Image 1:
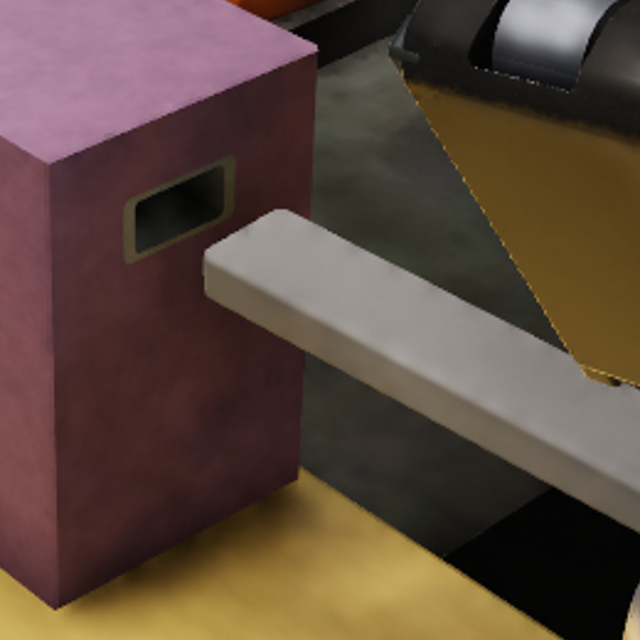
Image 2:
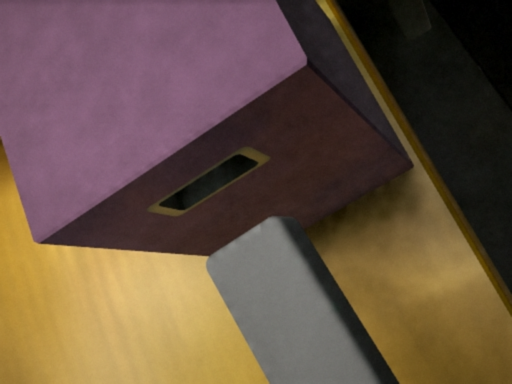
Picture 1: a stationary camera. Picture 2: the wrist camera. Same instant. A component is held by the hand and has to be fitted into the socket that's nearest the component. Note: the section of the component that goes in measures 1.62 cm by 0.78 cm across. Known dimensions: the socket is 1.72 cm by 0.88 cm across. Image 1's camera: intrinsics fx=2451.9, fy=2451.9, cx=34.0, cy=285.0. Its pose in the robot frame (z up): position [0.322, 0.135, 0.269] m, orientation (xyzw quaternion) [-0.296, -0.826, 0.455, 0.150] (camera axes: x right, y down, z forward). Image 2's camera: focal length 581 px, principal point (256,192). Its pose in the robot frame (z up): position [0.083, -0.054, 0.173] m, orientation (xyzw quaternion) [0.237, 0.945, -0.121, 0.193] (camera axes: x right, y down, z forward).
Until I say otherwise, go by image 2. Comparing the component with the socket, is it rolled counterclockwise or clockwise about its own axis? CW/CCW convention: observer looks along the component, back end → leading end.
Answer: Counterclockwise

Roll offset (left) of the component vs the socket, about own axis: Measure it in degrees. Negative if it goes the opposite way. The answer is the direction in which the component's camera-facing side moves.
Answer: +5

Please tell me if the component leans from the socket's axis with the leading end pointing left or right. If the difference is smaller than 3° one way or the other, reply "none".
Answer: Left

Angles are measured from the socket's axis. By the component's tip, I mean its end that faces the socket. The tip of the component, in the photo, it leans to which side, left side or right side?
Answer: left

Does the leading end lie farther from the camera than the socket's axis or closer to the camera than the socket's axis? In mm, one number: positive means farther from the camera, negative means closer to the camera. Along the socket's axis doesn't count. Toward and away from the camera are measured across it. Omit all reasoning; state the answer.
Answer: +2

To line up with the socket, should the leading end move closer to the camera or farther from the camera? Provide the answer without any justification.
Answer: Closer

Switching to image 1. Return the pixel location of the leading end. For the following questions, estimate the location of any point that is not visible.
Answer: (235,248)

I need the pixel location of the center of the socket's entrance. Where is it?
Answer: (180,209)

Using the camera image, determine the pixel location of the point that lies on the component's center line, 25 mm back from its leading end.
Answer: (372,321)

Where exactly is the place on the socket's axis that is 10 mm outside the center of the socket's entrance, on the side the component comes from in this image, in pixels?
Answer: (227,236)

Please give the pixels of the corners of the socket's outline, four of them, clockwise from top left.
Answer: (134,202), (225,163), (223,214), (134,255)

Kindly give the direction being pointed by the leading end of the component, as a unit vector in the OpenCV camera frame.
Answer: [-0.70, -0.41, 0.59]

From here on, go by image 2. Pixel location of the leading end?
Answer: (245,235)

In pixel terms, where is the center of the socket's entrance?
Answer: (209,183)

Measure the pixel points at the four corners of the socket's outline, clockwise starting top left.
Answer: (156,205), (238,153), (260,163), (183,211)

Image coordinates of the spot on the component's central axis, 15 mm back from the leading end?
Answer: (290,313)

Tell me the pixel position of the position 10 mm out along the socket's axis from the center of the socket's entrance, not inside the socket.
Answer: (231,235)

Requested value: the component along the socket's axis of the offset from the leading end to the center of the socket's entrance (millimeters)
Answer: 10

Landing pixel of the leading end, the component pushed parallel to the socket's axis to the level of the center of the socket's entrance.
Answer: (221,182)

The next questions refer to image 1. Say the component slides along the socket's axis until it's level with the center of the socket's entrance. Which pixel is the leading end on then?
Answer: (186,219)
